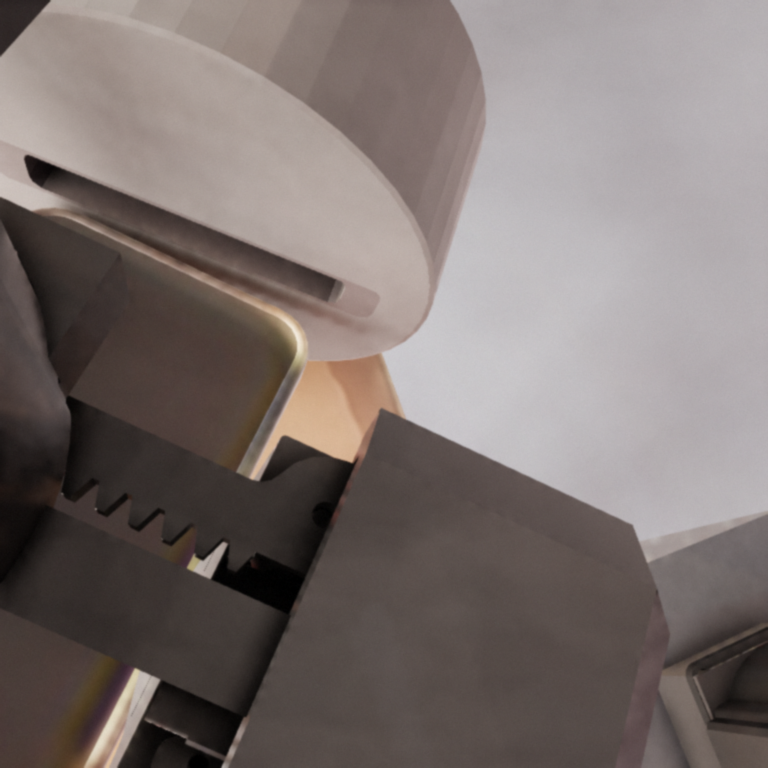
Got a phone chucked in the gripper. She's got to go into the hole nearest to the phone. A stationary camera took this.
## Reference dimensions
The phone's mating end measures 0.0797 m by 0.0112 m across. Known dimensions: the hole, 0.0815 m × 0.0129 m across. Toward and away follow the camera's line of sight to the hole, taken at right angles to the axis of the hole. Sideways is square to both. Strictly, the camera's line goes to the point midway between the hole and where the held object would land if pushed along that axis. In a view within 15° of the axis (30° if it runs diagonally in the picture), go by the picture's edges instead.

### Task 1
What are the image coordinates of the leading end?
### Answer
(181,270)
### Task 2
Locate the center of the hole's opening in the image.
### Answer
(188,233)
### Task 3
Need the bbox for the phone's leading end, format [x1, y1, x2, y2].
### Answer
[59, 200, 302, 335]
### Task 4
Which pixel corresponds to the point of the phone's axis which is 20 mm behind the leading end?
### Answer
(142,328)
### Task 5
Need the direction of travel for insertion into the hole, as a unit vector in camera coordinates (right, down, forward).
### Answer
[0.28, -0.87, 0.40]
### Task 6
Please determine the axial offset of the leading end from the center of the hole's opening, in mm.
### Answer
4
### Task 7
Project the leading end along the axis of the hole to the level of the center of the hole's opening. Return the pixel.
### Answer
(188,256)
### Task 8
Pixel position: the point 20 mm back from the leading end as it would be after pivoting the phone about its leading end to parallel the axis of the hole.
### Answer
(150,335)
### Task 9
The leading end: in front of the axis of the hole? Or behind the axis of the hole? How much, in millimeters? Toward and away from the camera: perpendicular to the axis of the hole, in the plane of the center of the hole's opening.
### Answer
11 mm behind
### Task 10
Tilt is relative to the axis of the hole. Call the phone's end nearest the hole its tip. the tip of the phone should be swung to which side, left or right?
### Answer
left
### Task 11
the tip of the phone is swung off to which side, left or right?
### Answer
right
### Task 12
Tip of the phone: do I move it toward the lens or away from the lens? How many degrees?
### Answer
Toward the lens, 5°
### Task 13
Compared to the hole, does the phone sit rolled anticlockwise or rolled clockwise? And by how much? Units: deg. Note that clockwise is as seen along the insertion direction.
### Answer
1° anticlockwise
